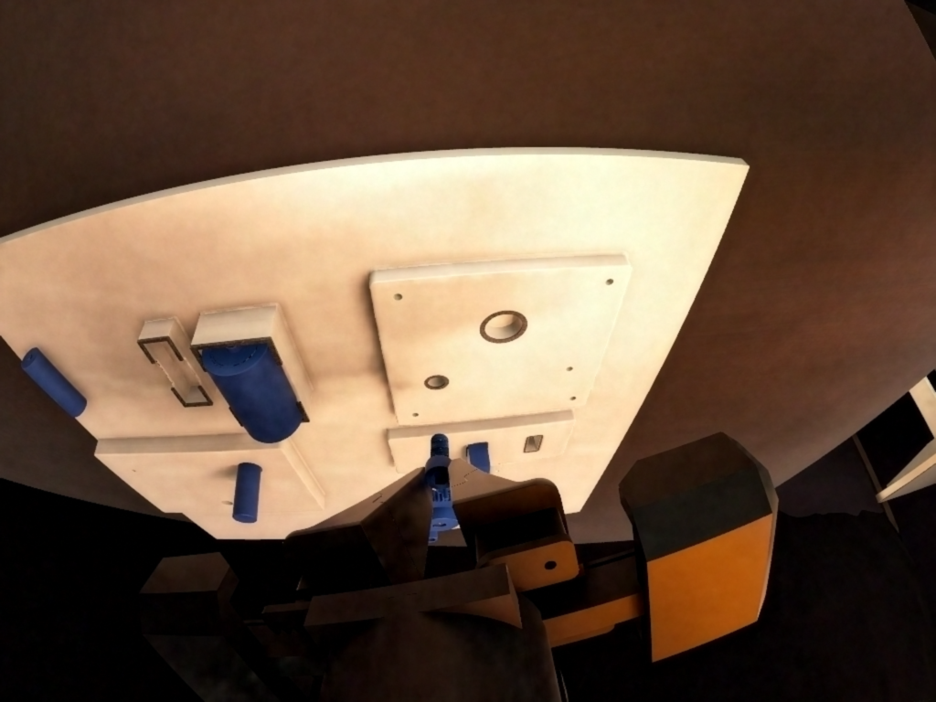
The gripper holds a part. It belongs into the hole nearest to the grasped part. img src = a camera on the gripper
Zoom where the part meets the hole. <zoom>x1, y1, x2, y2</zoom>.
<zoom>320, 330, 530, 540</zoom>
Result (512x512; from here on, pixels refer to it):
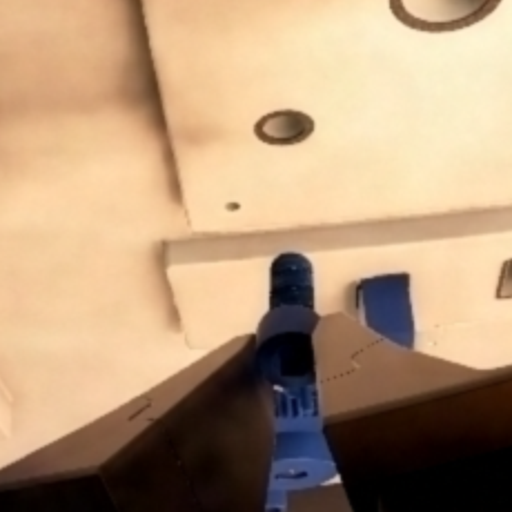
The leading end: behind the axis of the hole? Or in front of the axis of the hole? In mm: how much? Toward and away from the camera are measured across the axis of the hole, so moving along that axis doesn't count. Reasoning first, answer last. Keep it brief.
Leading end at [291, 268], hole at [284, 128]
Gap along the axis ≈ 34.4 mm
Pushed straight in, it lands at [276, 122]
Its miss has a component of 6.9 px toward the viewer
Scale that way ≈ 2.83 px/mm
Offset = 6.9 / 2.83 = 2.4 mm
Final answer: 2.4 mm in front
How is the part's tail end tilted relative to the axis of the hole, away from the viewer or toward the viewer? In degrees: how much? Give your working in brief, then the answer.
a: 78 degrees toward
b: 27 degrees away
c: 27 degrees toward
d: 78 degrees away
If it were straight, the part would be seen about 61° from end-on
It's seen about 34° from end-on
Its tail end leans 61 - 34 = 27° toward the viewer, so its leading end points away from the viewer
Final answer: c
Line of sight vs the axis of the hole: 54 degrees
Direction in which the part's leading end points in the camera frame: [-0.05, -0.40, 0.91]
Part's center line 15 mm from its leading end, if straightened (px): [298, 339]
